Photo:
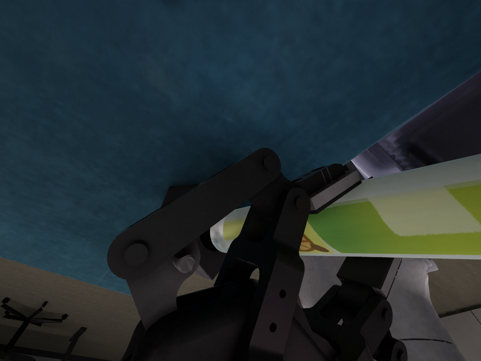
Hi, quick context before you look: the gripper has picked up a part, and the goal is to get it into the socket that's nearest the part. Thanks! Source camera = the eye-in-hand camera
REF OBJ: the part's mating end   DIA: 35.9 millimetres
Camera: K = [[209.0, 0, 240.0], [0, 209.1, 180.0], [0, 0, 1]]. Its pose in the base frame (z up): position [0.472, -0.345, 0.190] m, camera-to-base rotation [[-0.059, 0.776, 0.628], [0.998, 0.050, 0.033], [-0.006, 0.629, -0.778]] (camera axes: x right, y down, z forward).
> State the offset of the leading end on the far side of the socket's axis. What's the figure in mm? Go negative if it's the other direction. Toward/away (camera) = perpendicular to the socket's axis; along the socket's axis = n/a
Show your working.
Leading end at (225, 232), socket at (216, 231)
Gap along the axis ≈ 17.8 mm
Pushed straight in, it lands at (215, 232)
Its miss has a component of 0.8 px towards the camera
Scale that way ≈ 0.89 px/mm
Offset = 0.8 / 0.89 = 0.9 mm
Answer: -0.9
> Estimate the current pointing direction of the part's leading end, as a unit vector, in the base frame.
[0.68, -0.60, -0.41]
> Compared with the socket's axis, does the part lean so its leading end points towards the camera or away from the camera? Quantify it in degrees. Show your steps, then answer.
Leading end at (225, 232)
50 mm back along its center line: (265, 228)
If it were straight, that would be at (262, 232)
The difference has a component of 3.0 px away from the camera
At about 1.0 px/mm, that's 3.0 / 1.0 = 3.0 mm
Its rear end leans asin(3.0 / 50) = 3° that way, so its leading end points towards the camera
Answer: 3° towards
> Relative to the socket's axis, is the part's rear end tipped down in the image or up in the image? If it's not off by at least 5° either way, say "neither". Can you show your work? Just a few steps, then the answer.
Leading end at (225, 232)
50 mm back along its center line: (265, 228)
If it were straight, that would be at (262, 232)
The difference has a component of 4.1 px up in the image
At about 1.4 px/mm, that's 4.1 / 1.4 = 2.9 mm
Its rear end leans asin(2.9 / 50) = 3° that way, so its leading end points down in the image
Answer: neither
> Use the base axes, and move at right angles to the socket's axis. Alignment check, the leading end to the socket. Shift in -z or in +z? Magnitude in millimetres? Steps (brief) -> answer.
Move down in the image ≈ -0.5 mm, along [0.60, 0.04, 0.80]
Move away from the camera ≈ 0.9 mm, along [0.42, 0.83, -0.37]
z: -0.5 × 0.8 + 0.9 × -0.37 = -0.7 mm
Answer: 0.7 mm -z
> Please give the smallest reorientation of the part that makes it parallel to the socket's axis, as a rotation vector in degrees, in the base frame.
[3, 3, 1]
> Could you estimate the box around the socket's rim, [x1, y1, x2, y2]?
[199, 213, 231, 251]
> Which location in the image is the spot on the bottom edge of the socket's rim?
(215, 251)
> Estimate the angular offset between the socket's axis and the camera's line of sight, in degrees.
30
